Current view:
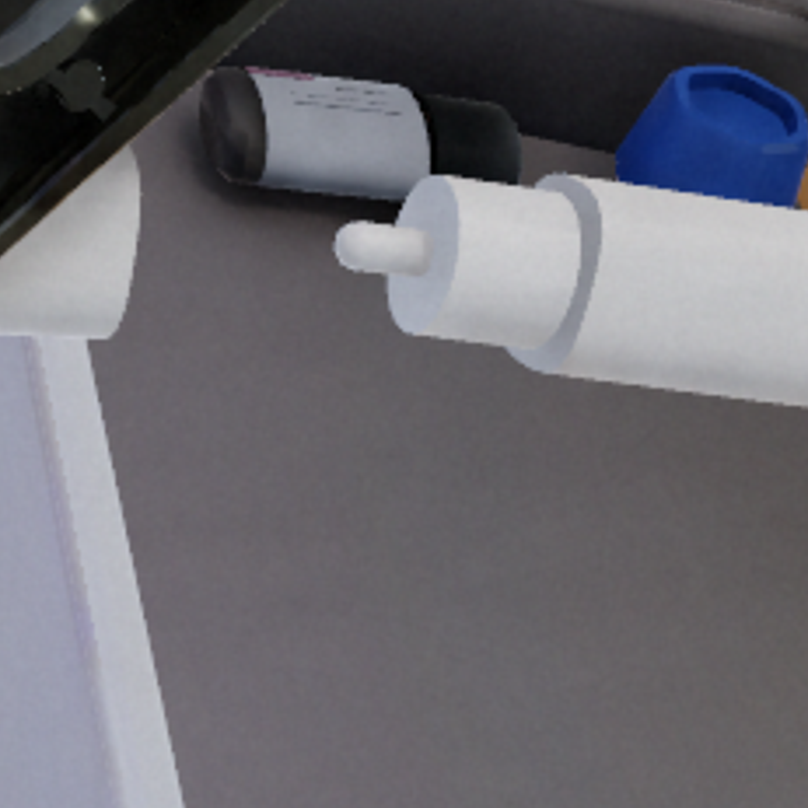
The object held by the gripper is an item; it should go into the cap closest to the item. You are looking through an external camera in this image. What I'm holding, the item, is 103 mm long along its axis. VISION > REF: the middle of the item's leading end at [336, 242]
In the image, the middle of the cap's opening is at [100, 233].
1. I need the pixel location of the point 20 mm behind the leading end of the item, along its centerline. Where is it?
[605, 280]
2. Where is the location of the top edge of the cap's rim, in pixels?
[106, 142]
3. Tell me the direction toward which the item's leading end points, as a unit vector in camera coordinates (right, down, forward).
[-0.95, -0.05, -0.32]
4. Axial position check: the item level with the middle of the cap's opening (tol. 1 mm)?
no
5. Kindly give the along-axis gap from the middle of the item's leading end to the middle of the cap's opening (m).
0.0165
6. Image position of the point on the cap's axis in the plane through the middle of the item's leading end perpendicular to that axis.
[335, 246]
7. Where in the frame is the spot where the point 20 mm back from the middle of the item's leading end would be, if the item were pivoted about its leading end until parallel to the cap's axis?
[605, 257]
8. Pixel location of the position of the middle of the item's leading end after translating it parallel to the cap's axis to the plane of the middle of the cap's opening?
[100, 229]
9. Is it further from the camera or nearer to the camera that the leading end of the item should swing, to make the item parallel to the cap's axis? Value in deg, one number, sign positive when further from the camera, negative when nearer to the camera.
-1
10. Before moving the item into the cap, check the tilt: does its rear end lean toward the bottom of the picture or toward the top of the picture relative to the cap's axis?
down
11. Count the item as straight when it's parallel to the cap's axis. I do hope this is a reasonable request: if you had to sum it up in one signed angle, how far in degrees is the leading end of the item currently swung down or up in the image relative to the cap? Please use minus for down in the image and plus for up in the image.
+4°
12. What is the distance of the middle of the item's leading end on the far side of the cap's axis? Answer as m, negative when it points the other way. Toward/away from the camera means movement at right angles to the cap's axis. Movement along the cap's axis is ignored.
-0.0001
